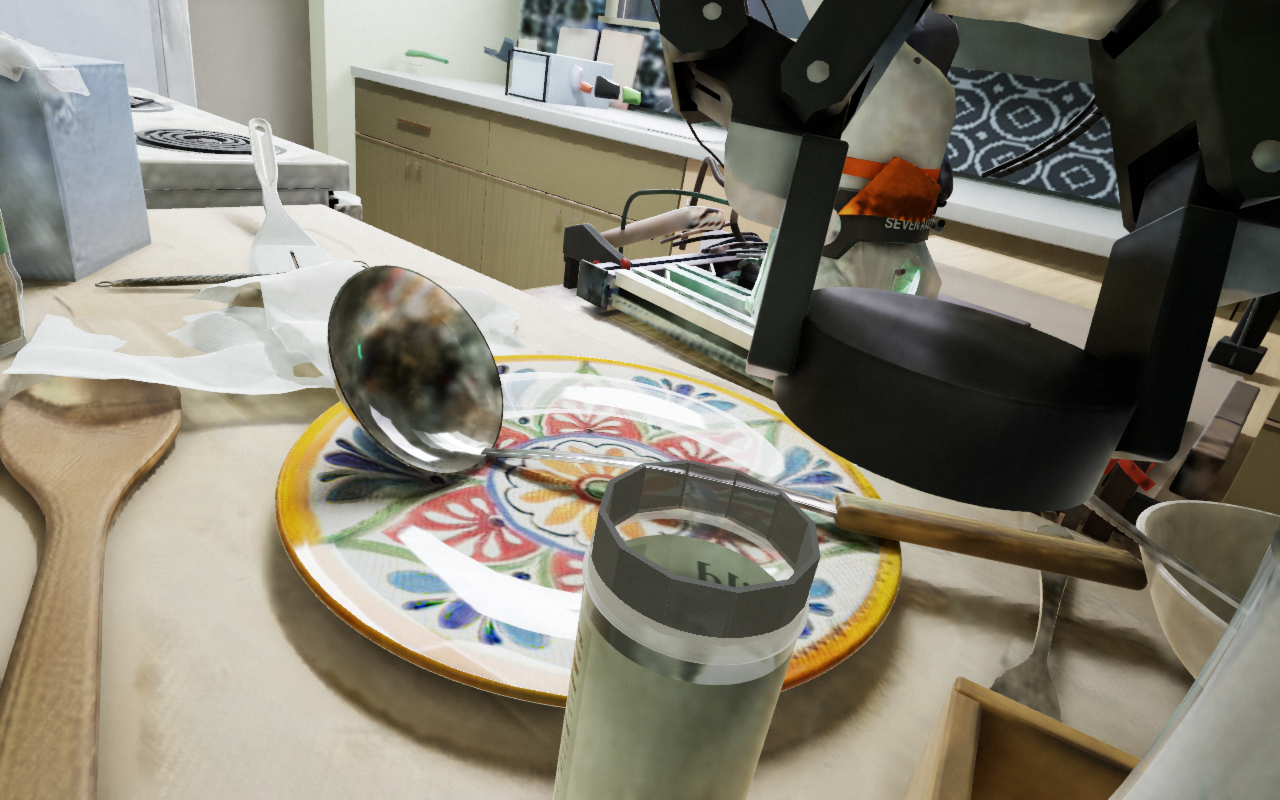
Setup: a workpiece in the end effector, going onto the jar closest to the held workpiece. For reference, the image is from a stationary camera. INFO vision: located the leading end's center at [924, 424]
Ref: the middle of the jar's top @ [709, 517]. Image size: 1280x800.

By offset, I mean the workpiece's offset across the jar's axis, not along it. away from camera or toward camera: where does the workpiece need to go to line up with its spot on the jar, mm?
away from camera, 4.5 mm
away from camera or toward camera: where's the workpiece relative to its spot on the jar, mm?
toward camera, 4.5 mm
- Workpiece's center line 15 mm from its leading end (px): [955, 340]
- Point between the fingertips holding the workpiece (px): [927, 427]
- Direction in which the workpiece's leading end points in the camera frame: [-0.17, 0.89, 0.41]
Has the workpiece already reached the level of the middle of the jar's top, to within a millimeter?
No
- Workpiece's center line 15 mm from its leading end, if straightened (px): [954, 340]
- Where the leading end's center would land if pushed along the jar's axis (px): [867, 582]
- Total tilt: 1 deg
